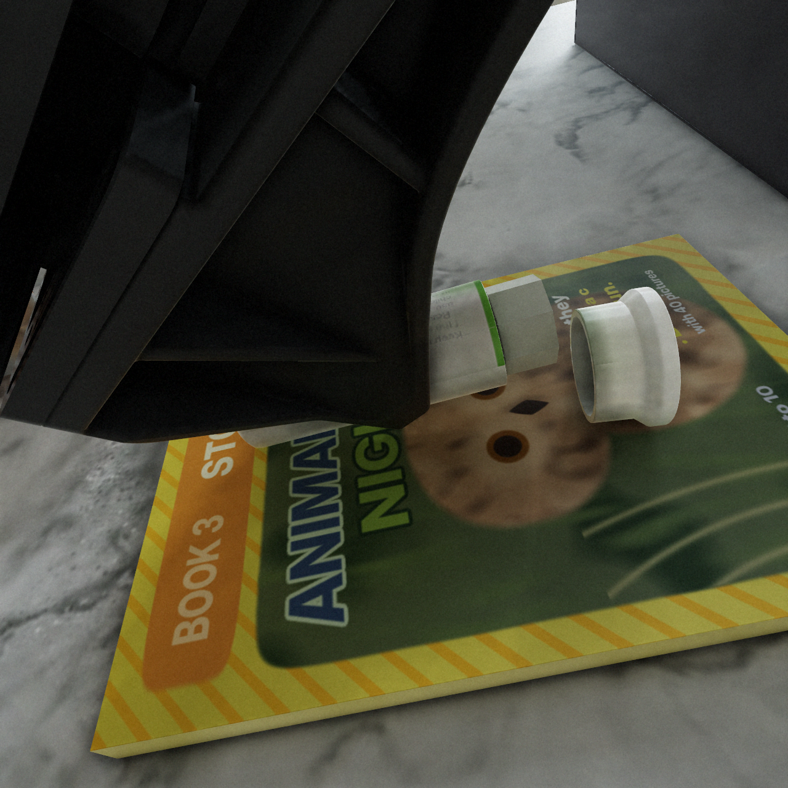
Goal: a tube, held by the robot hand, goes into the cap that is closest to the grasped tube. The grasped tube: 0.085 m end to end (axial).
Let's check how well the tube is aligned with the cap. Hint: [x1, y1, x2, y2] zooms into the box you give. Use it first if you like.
[340, 130, 700, 490]
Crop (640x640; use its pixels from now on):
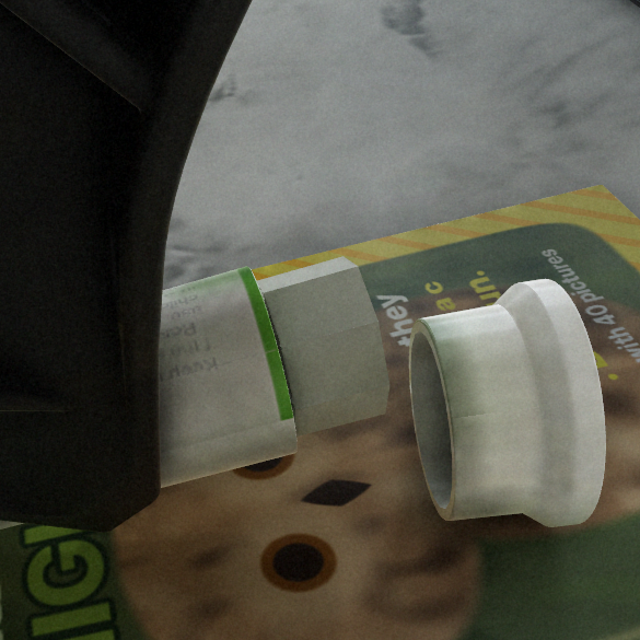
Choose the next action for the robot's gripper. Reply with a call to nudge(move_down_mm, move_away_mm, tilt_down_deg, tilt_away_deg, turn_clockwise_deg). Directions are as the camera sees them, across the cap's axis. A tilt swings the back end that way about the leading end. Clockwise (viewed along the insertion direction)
nudge(13.6, -4.4, -6, 4, 0)
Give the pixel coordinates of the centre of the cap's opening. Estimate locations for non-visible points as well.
(430, 420)
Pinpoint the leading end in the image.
(364, 334)
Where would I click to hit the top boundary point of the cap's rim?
(418, 330)
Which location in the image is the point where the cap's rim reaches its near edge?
(448, 422)
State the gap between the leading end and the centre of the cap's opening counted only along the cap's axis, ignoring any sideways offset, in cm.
0.67 cm
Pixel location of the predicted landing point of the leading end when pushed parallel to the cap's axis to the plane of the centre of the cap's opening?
(412, 326)
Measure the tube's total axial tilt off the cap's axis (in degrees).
7°
